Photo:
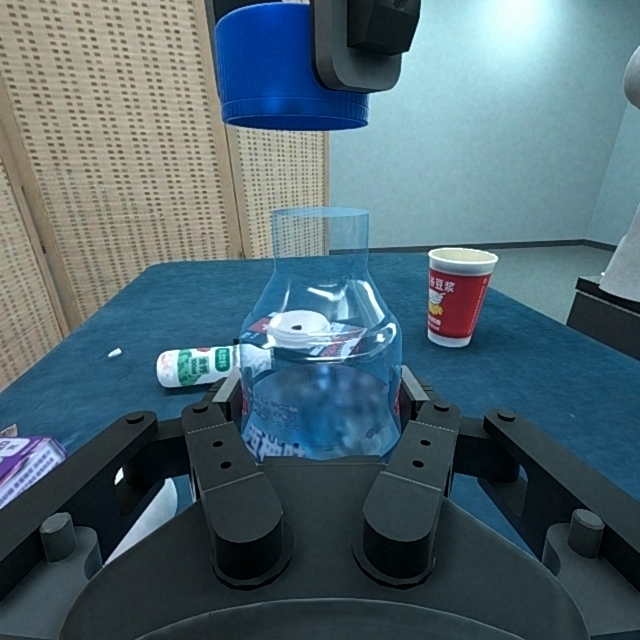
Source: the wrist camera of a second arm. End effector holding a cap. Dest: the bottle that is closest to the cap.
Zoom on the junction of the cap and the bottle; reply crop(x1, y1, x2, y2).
crop(120, 0, 430, 310)
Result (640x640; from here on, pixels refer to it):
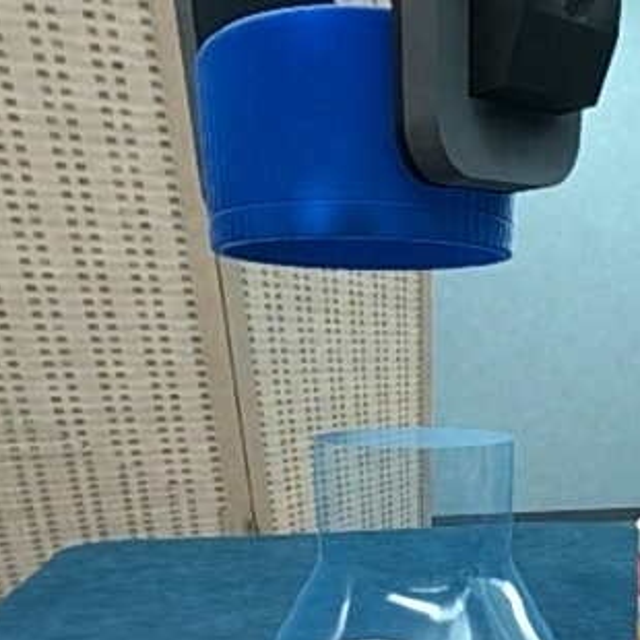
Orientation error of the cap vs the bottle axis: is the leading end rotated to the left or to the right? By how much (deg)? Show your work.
Leading end at [364, 257]
20 mm back along its center line: [361, 72]
If it were straight, that would be at [358, 73]
The difference has a component of 3.0 px to the right
At about 8.0 px/mm, that's 3.0 / 8.0 = 0.4 mm
Its top leans asin(0.4 / 20) = 1° that way, so its leading end points to the left
Answer: Left, 1 degree
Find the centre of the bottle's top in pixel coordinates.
[414, 435]
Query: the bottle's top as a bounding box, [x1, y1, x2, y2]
[313, 425, 515, 447]
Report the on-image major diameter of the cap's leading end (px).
302 px
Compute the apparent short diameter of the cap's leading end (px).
34 px
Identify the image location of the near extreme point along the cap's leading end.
[357, 236]
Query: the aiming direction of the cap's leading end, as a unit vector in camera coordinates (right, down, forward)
[-0.01, 0.91, 0.42]
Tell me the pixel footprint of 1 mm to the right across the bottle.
6.0
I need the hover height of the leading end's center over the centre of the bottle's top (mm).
24.6 mm
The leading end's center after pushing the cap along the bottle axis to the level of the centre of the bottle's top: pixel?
[369, 444]
